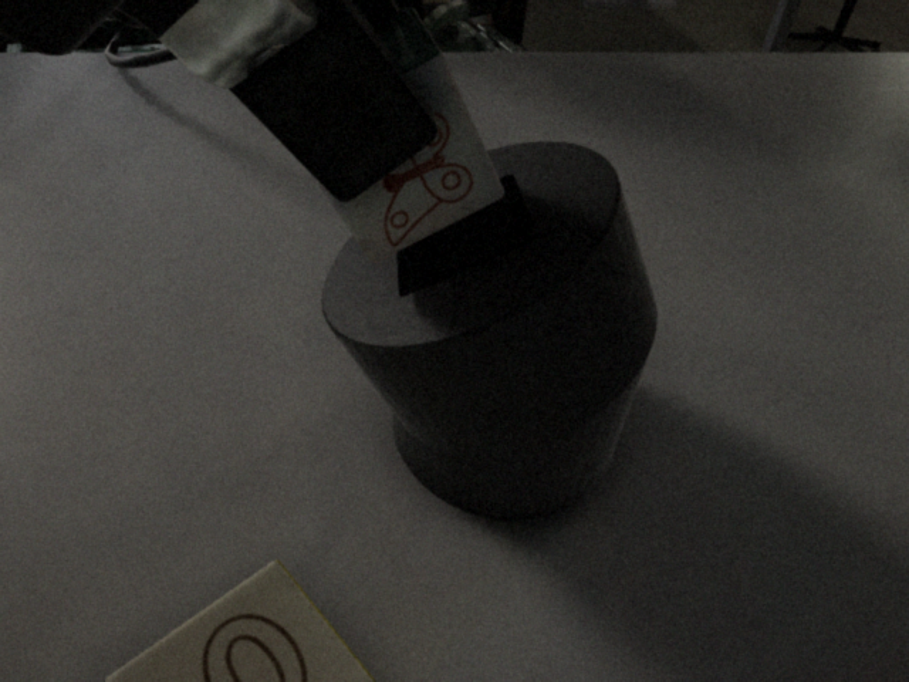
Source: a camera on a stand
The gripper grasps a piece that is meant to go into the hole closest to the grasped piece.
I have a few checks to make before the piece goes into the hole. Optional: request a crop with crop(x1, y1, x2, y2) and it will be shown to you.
crop(310, 80, 650, 420)
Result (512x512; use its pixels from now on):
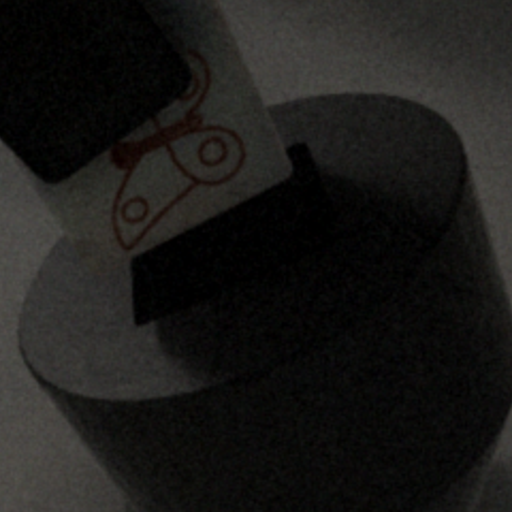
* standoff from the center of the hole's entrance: 0.0114 m
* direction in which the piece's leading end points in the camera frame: [0.40, 0.62, 0.68]
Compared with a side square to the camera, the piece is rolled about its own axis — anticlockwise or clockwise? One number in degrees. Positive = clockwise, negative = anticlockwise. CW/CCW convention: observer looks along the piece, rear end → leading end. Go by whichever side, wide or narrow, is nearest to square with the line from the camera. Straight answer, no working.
4
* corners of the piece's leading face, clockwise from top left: (70, 171), (241, 79), (297, 177), (94, 282)
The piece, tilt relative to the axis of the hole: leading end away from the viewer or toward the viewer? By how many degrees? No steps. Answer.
6° away
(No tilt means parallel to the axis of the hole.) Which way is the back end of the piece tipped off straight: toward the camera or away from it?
The back end is tipped toward the camera.
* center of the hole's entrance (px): (225, 228)
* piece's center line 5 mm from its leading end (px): (157, 146)
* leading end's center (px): (173, 174)
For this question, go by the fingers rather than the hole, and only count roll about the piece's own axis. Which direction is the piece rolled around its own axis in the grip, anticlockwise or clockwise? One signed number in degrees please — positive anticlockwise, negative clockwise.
6
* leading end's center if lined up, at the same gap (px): (193, 164)
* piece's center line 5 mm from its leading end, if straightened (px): (157, 144)
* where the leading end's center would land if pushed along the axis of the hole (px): (206, 236)
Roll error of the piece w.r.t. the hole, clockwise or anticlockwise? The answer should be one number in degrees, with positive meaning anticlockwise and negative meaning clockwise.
5
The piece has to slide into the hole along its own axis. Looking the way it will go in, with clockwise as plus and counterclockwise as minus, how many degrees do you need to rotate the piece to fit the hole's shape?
+5°
